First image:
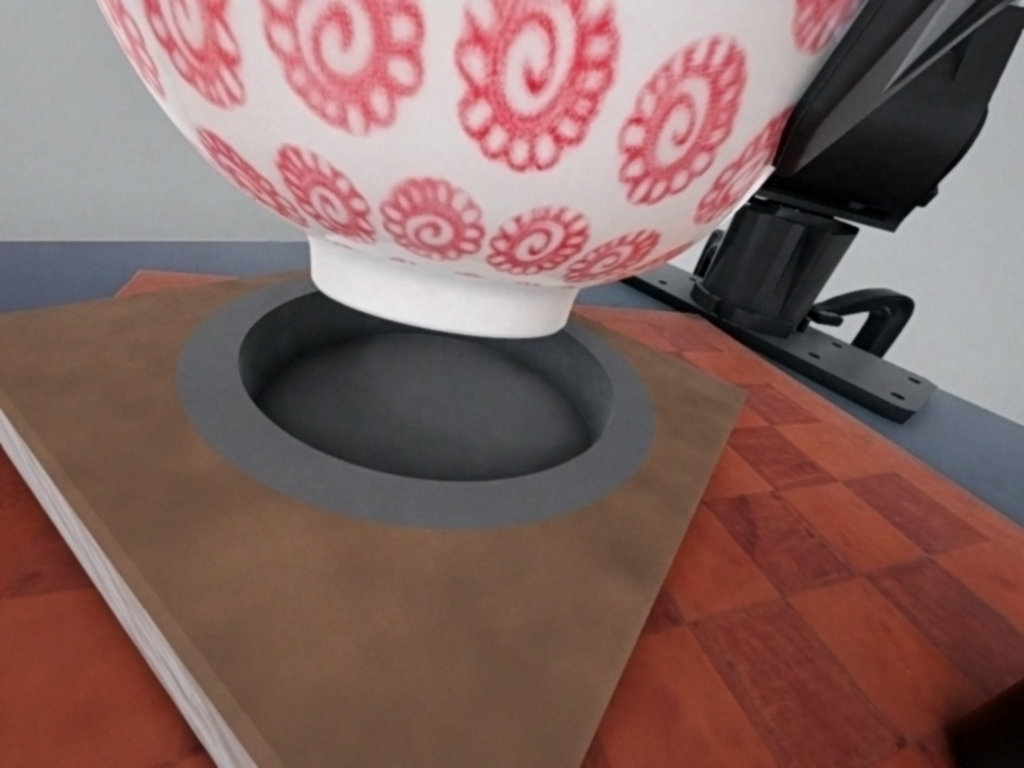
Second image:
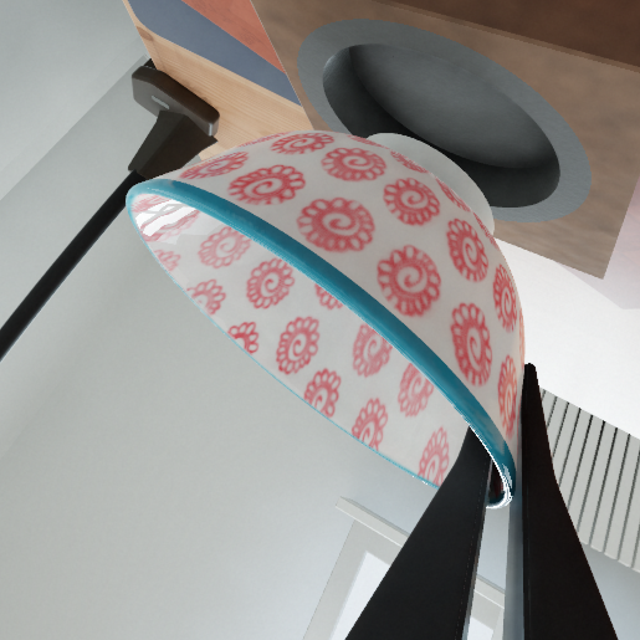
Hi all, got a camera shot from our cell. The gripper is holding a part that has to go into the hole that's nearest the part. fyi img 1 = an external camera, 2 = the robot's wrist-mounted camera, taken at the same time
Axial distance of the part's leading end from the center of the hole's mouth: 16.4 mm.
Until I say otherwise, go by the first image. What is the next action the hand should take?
Tilt the part's back end 11 degrees closer to the camera, pivoting on its leading end. Move the part 1.4 mm right and 7.3 mm farther from the camera. Then push it straight in.
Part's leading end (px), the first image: [445, 299]
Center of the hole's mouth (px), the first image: [444, 352]
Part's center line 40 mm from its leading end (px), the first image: [481, 74]
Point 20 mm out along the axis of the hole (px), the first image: [456, 272]
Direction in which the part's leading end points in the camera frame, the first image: [-0.21, 0.91, 0.35]
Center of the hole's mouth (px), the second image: [435, 135]
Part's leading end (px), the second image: [425, 190]
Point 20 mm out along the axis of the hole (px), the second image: [408, 186]
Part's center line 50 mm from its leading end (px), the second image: [323, 327]
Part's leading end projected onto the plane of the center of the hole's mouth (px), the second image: [447, 149]
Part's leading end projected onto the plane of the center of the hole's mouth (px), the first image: [435, 367]
